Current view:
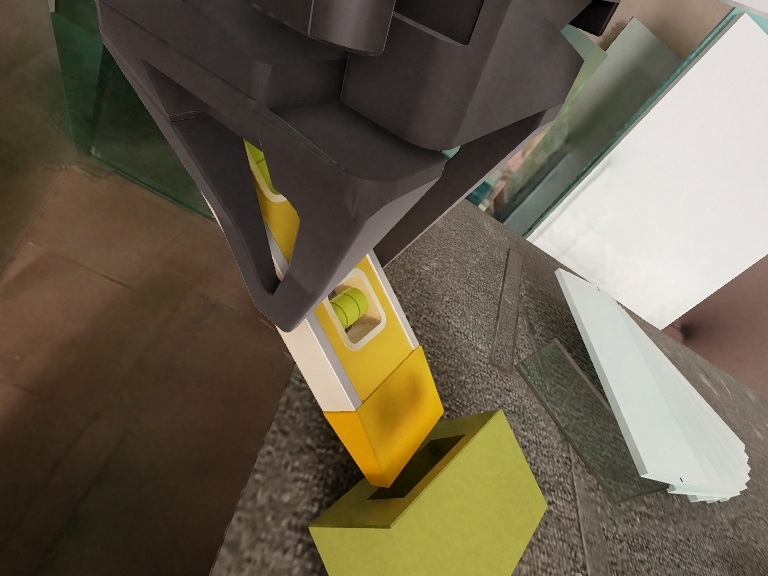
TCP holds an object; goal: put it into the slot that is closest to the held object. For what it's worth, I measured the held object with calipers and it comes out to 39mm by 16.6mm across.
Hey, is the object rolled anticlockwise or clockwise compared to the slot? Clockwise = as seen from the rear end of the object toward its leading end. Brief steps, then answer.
Across its leading end, its midline runs from (379, 487) to (436, 412)
Matched to the slot, that would run from (381, 488) to (434, 412)
So it's rolled about 3° clockwise
Final answer: Clockwise
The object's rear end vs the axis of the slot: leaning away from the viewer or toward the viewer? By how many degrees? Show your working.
If it were straight, the object would be seen about 74° from end-on
It's seen about 60° from end-on
Its rear end leans 74 - 60 = 14° toward the viewer, so its leading end points away from the viewer
Final answer: Toward, 14°
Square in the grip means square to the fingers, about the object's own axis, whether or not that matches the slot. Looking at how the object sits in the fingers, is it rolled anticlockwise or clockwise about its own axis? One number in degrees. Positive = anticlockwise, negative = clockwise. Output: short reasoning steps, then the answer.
Across its leading end, its midline runs from (379, 487) to (436, 412)
Square in the fingers, that would run from (378, 487) to (438, 412)
So it's rolled about 2° anticlockwise
Final answer: 2
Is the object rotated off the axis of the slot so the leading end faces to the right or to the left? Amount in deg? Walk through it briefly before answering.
Leading end at (410, 446)
50 mm back along its center line: (348, 326)
If it were straight, that would be at (353, 320)
The difference has a component of 6.9 px to the left
At about 2.84 px/mm, that's 6.9 / 2.84 = 2.4 mm
Its rear end leans asin(2.4 / 50) = 3° that way, so its leading end points to the right
Final answer: Right, 3°
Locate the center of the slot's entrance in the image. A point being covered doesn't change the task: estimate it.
(419, 464)
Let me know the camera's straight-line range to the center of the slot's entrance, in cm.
16.3 cm
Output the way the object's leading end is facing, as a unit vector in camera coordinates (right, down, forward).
[0.43, 0.88, 0.18]
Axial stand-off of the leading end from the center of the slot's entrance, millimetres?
7.1 mm
